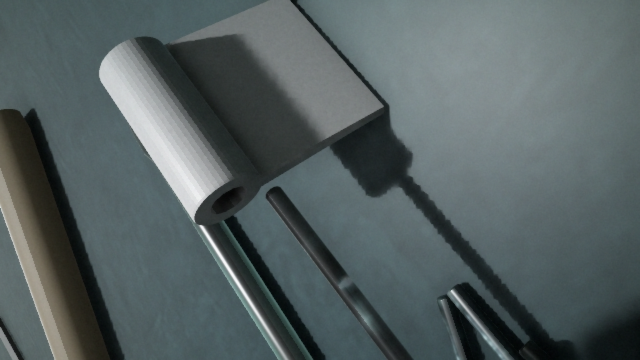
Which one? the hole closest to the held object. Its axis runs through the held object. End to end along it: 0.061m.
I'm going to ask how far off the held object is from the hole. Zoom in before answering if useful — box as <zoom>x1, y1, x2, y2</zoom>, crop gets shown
<zoom>170, 140, 390, 360</zoom>
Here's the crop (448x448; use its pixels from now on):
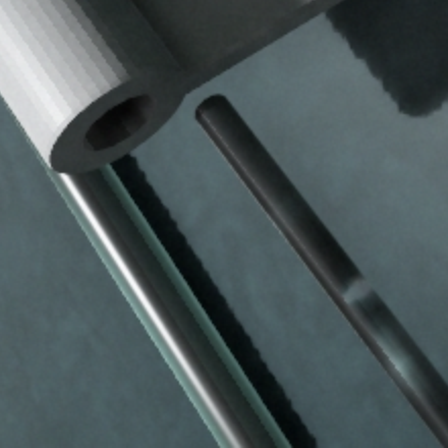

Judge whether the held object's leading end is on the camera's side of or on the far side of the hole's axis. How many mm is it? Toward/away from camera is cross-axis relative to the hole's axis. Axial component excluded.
Far side, 2 mm

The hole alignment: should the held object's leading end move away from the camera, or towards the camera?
Towards

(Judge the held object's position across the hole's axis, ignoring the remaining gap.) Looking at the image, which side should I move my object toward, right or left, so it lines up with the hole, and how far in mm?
Left, 9 mm

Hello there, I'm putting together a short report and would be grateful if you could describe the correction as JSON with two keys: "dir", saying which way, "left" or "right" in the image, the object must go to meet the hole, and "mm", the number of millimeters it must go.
{"dir": "left", "mm": 9}
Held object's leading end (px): (207, 104)
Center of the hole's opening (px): (120, 123)
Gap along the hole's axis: 3 mm
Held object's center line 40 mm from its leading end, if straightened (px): (424, 397)
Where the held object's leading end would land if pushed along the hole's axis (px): (191, 82)
